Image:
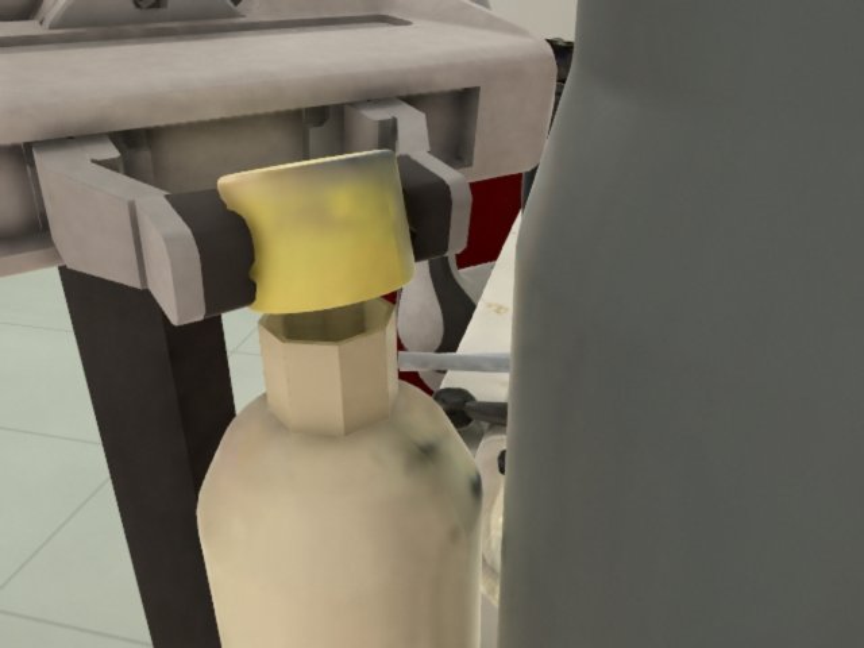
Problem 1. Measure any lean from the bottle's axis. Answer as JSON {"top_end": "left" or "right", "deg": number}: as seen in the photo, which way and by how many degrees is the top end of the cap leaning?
{"top_end": "left", "deg": 7}
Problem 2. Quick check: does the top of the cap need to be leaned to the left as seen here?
No.
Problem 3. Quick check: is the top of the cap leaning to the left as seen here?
Yes.
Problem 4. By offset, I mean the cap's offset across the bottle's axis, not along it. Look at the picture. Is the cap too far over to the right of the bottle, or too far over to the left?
right
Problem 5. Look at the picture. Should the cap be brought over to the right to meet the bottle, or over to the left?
left
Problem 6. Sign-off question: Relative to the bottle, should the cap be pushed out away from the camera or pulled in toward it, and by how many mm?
Out away from the camera, 5.5 mm
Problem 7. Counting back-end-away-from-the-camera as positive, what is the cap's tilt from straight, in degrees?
14 degrees
